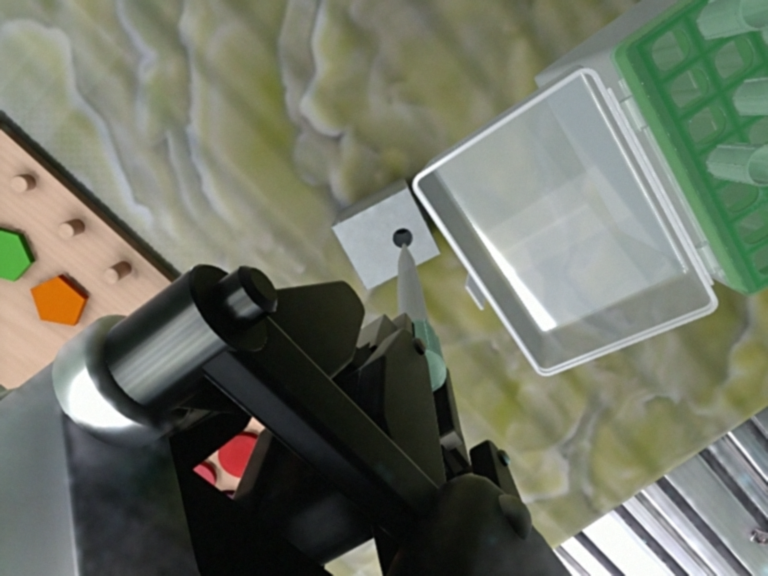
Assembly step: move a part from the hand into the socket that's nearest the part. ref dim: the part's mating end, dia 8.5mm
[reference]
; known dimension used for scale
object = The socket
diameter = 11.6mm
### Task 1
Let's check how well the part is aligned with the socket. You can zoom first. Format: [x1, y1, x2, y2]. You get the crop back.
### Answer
[350, 190, 450, 290]
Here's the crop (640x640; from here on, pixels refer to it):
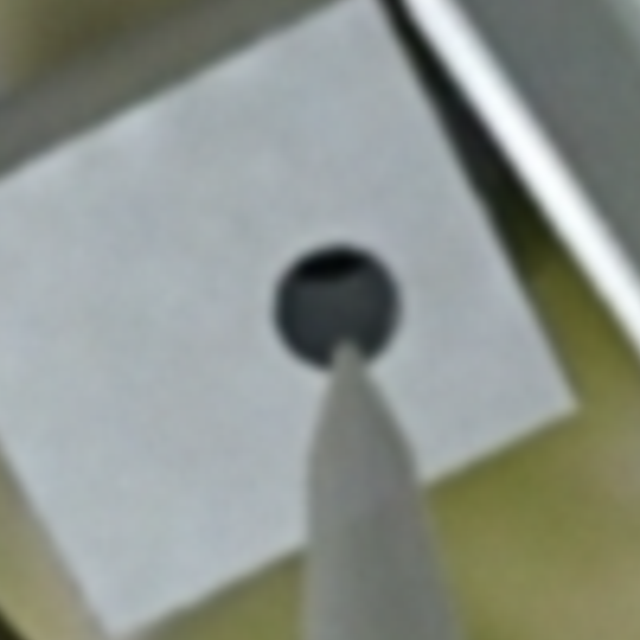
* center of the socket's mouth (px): (337, 308)
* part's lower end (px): (347, 353)
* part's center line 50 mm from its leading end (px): (366, 516)
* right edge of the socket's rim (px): (403, 308)
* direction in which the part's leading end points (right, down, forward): [0.01, -0.32, 0.95]
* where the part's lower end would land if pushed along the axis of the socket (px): (344, 338)

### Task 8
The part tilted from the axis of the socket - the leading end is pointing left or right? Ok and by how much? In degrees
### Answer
right, 1 deg

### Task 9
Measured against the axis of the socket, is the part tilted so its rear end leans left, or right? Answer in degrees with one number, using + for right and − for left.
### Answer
-1

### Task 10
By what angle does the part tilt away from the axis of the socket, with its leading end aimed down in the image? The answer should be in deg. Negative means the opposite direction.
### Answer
-1

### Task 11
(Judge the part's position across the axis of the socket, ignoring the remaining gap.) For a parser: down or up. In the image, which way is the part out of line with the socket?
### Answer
down

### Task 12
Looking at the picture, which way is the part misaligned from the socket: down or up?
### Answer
Down
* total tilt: 1 deg
